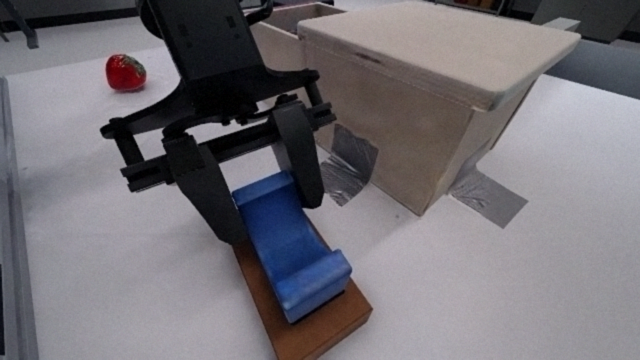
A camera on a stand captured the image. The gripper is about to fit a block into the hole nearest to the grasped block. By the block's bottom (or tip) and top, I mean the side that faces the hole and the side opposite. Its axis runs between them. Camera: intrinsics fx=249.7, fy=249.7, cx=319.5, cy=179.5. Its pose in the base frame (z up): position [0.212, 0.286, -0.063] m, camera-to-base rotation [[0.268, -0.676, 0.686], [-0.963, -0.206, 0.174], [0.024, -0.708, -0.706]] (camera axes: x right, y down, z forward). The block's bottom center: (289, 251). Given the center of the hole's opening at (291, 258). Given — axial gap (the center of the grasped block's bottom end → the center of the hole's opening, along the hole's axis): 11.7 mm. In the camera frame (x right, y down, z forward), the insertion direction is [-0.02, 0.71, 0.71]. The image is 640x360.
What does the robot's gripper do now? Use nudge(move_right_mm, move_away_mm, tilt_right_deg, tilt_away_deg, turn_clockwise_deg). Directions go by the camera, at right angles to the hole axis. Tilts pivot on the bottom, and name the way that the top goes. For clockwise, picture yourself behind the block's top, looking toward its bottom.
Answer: nudge(0.7, 2.3, 1, 7, -1)

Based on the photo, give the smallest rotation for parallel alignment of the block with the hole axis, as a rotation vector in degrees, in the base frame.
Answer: [-3, 7, 0]

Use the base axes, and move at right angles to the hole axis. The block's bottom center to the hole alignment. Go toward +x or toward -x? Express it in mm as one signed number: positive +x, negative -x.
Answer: 2.4

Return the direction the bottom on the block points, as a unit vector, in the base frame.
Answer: [0.12, 0.05, -0.99]

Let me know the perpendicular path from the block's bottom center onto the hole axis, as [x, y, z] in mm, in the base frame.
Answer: [2.4, 0.4, 0.0]
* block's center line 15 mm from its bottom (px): (287, 239)
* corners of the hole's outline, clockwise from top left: (246, 230), (291, 210), (346, 291), (292, 326)
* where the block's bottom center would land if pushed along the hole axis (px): (291, 262)
